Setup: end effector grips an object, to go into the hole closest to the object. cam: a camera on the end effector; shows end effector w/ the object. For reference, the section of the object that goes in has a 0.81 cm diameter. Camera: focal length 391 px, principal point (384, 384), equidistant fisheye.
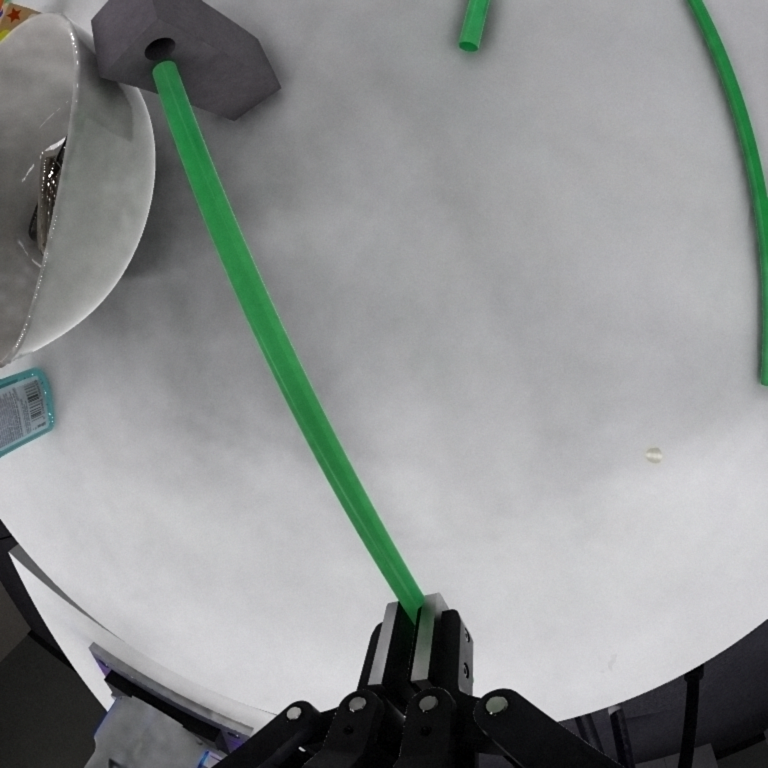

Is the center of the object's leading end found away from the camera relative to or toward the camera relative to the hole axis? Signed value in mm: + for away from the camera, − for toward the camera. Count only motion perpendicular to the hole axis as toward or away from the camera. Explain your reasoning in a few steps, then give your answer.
Leading end at (164, 69), hole at (160, 49)
Gap along the axis ≈ 2.1 mm
Pushed straight in, it lands at (163, 65)
Its miss has a component of 16.6 px away from the camera
Scale that way ≈ 1.92 px/mm
Offset = 16.6 / 1.92 = 8.6 mm
Answer: 8.6
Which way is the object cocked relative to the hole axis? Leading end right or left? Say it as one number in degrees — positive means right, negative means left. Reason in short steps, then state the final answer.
Leading end at (164, 69)
50 mm back along its center line: (205, 181)
If it were straight, that would be at (204, 184)
The difference has a component of 1.9 px right
At about 3.53 px/mm, that's 1.9 / 3.53 = 0.5 mm
Its tail end leans asin(0.5 / 50) = 1° that way, so its leading end points left
Answer: -1
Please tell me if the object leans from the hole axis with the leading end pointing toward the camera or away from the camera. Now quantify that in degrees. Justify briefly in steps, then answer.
Leading end at (164, 69)
50 mm back along its center line: (205, 181)
If it were straight, that would be at (204, 184)
The difference has a component of 2.0 px toward the camera
At about 1.45 px/mm, that's 2.0 / 1.45 = 1.4 mm
Its tail end leans asin(1.4 / 50) = 2° that way, so its leading end points away from the camera
Answer: away, 2°
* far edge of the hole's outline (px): (162, 58)
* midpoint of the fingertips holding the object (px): (425, 612)
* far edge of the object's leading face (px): (166, 76)
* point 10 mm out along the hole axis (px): (165, 68)
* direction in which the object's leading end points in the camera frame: [-0.42, -0.89, -0.17]
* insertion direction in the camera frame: [-0.40, -0.90, -0.20]
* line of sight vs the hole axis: 44°
